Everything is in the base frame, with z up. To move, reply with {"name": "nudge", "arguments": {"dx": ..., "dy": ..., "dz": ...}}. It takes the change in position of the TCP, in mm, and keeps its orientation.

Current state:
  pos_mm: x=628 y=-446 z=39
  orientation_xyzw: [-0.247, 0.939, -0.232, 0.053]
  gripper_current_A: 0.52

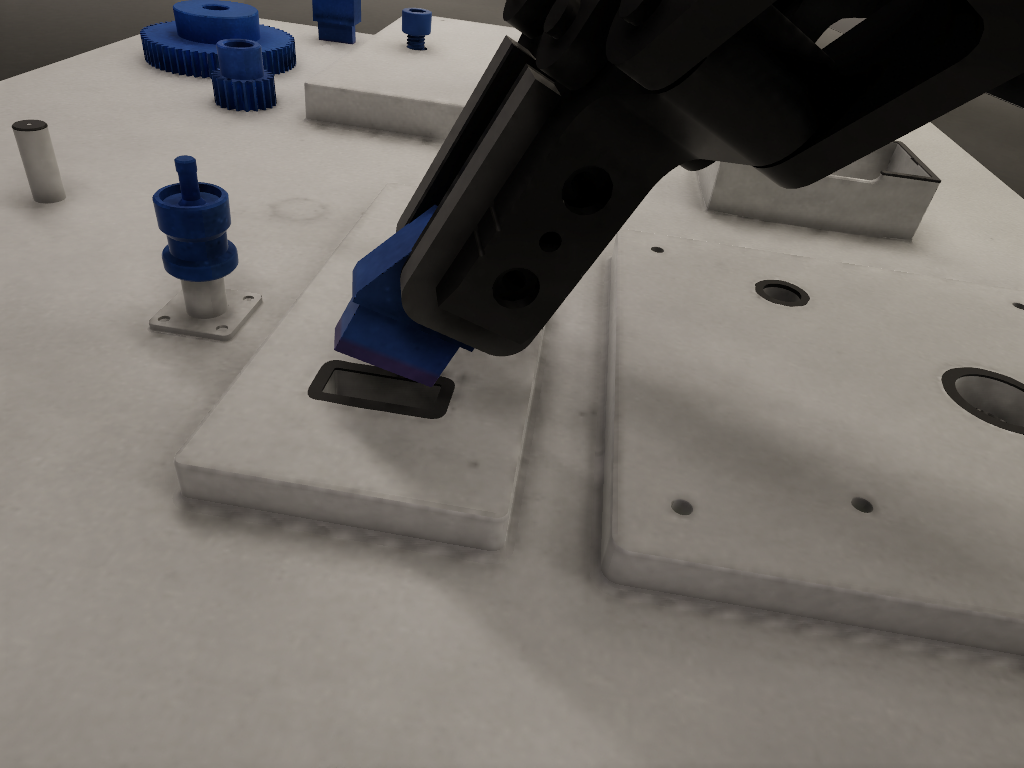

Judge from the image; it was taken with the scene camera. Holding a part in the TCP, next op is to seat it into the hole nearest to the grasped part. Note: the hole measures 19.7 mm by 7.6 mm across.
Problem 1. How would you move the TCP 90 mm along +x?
{"name": "nudge", "arguments": {"dx": 90, "dy": 0, "dz": 0}}
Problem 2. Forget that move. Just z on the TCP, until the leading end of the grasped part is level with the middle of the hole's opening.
{"name": "nudge", "arguments": {"dx": 0, "dy": 0, "dz": -6}}
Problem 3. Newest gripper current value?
0.52 A
